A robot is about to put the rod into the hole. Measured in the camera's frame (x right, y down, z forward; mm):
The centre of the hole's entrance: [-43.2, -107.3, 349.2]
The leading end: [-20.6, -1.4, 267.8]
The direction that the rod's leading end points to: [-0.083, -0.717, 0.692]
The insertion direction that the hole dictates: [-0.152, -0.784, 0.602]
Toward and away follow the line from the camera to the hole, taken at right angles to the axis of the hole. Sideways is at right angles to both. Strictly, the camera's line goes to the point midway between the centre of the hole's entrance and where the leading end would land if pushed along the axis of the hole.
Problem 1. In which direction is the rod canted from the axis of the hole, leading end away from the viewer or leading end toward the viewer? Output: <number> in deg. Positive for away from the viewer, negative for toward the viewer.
7
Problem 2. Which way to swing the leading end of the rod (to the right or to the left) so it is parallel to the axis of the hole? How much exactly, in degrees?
Left, 4°
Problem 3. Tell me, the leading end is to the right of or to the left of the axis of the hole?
Right
